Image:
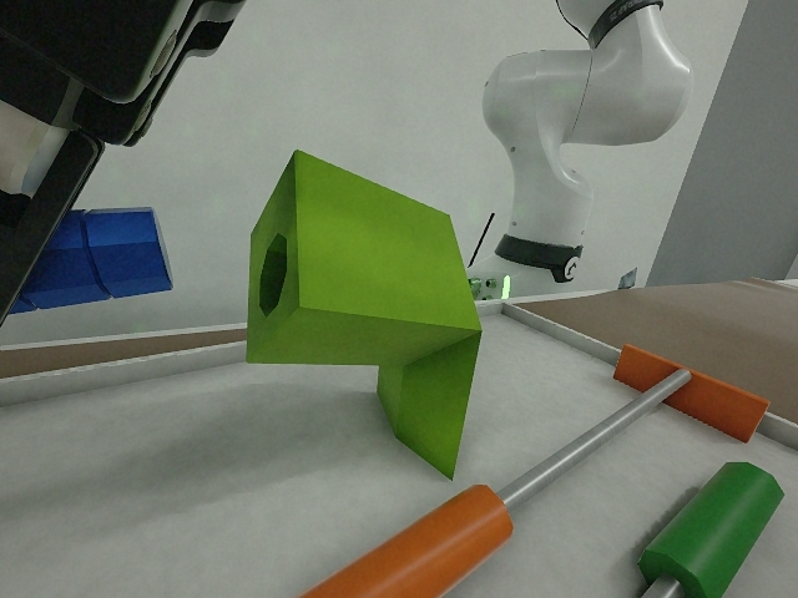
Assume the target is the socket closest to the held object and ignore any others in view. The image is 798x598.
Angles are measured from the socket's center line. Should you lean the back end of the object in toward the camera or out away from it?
toward
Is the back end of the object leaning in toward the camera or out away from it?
away
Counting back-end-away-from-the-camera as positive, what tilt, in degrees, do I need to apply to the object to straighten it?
-4 degrees
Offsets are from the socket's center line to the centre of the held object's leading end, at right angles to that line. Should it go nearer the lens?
Yes
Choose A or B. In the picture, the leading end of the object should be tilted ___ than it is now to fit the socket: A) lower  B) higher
A
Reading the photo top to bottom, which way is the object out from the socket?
Toward the top
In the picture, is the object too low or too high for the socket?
It's too high in the picture.
